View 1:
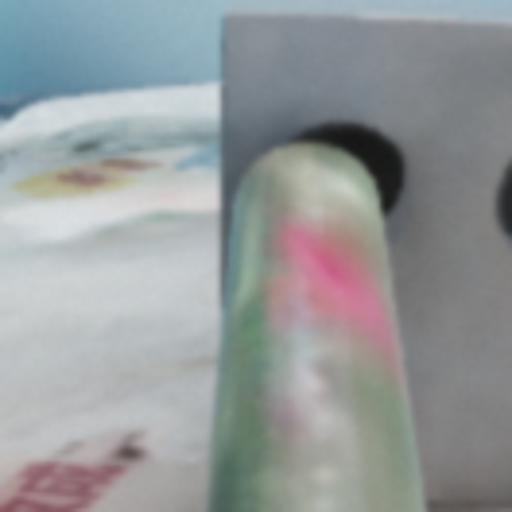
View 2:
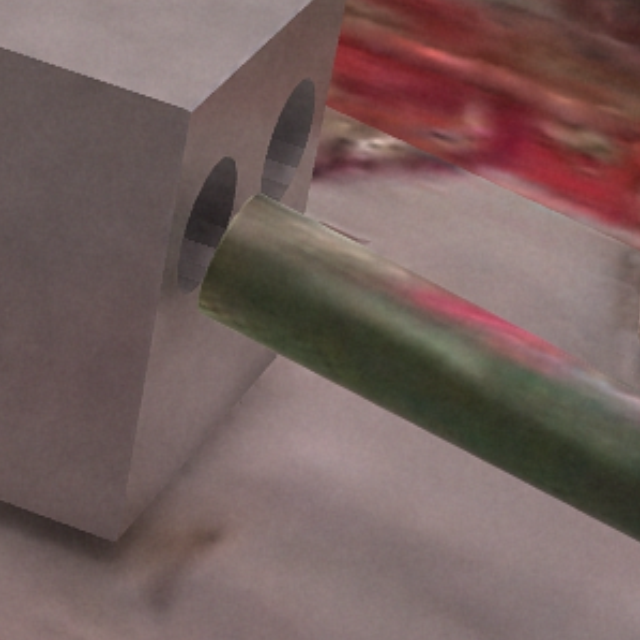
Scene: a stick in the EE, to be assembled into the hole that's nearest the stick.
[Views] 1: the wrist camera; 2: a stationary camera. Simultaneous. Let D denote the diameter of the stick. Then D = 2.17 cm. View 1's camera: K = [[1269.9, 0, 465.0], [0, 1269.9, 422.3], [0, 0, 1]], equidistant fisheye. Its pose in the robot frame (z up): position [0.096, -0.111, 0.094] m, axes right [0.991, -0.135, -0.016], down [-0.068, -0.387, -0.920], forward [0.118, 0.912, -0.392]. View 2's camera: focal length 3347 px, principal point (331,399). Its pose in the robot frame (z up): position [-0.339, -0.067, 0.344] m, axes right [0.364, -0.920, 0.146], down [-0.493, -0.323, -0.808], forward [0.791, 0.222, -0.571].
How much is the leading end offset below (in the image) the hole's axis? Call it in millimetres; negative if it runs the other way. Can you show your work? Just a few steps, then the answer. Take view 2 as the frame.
Leading end at (228,251), hole at (207,225)
Gap along the axis ≈ 5.9 mm
Pushed straight in, it lands at (195,240)
Its miss has a component of 18.5 px down in the image
Scale that way ≈ 6.13 px/mm
Offset = 18.5 / 6.13 = 3.0 mm
=> 3.0

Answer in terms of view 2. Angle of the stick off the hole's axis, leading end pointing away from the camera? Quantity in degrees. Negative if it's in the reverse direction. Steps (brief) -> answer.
If it were straight, the stick would be seen about 75° from end-on
It's seen about 79° from end-on
Its tail end leans 79 - 75 = 4° away from the camera, so its leading end points toward the camera
=> -4

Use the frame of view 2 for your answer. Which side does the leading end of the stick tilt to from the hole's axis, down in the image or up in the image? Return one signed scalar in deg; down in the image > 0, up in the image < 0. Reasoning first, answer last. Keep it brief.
Leading end at (228,251)
50 mm back along its center line: (499,393)
If it were straight, that would be at (514,350)
The difference has a component of 45.4 px down in the image
At about 6.27 px/mm, that's 45.4 / 6.27 = 7.2 mm
Its tail end leans asin(7.2 / 50) = 8° that way, so its leading end points up in the image
=> -8

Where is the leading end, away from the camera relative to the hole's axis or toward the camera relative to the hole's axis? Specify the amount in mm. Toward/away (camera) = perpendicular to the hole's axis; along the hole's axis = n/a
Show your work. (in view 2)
View 2: leading end at (228,251), hole at (207,225)
View 1: leading end at (307,208), hole at (339,196)
Let g be the gap along the axis, d the offset away from view 2's camera, and s the offset downward in view 2
s ≈ 3.0 mm
In view 2 it looks 4.5 mm out along the axis: 0.96 g + 0.27 d = 4.5
In view 1 it looks -5.1 mm across the axis (right is positive): 0.75 d - 0.66 s = -5.1
Solving: g = 5.9 mm, d = -4.2 mm
=> Toward, 4.2 mm
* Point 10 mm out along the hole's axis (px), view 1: (342,211)
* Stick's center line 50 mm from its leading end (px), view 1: (310,373)
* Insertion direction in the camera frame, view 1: [-0.14, -0.39, 0.91]
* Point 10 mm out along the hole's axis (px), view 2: (263,244)
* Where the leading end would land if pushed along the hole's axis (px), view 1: (306,200)
